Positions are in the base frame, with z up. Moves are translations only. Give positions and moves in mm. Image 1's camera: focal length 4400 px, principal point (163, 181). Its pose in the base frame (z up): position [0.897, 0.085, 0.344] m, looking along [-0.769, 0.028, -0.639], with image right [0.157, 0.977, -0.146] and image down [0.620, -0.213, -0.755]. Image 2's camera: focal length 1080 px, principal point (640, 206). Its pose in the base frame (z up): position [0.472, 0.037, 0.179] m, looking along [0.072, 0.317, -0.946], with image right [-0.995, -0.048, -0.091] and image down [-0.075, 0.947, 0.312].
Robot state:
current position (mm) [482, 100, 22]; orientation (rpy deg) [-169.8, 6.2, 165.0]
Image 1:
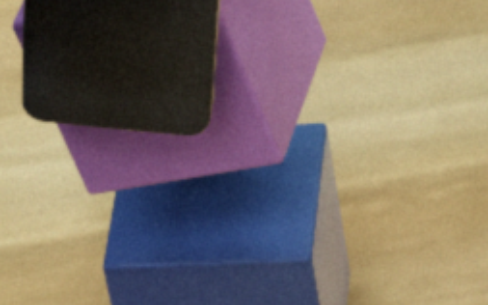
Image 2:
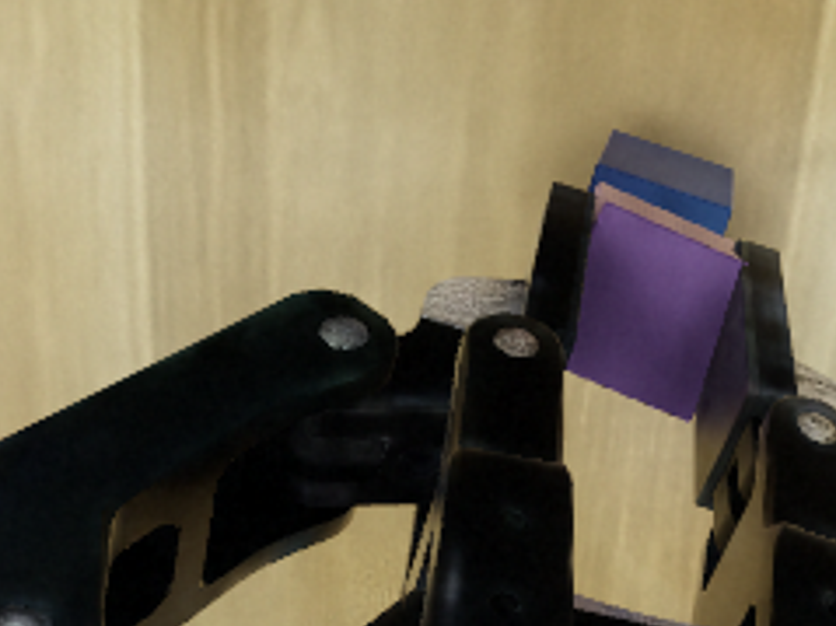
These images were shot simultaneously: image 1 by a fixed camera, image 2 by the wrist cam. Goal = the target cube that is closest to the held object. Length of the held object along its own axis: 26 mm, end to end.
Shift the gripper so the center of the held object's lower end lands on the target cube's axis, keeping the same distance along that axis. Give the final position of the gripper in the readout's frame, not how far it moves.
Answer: [482, 99, 22]

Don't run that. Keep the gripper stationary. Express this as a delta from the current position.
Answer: [0, 0, 0]

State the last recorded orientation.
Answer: [-169.8, 6.2, 165.0]
